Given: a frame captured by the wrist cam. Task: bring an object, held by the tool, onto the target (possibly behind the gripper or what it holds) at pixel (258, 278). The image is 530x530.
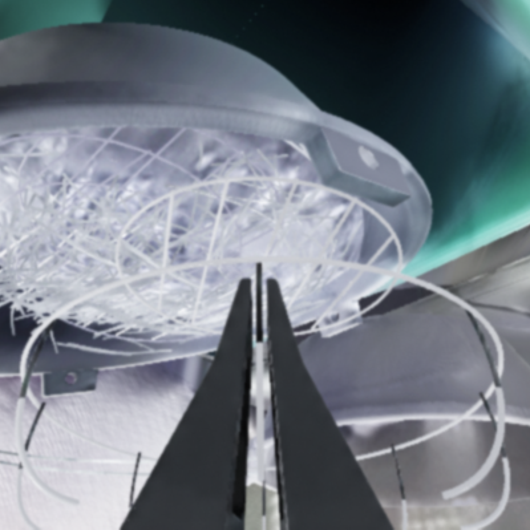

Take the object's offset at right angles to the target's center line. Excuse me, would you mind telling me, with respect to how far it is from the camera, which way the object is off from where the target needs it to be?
Too far from the camera
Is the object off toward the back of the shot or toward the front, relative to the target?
Toward the back
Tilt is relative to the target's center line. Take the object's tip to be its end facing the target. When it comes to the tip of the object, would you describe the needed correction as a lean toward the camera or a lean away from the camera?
Toward
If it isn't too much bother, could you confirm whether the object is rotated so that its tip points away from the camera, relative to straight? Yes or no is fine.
Yes
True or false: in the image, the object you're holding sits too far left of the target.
False
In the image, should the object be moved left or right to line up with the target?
Left
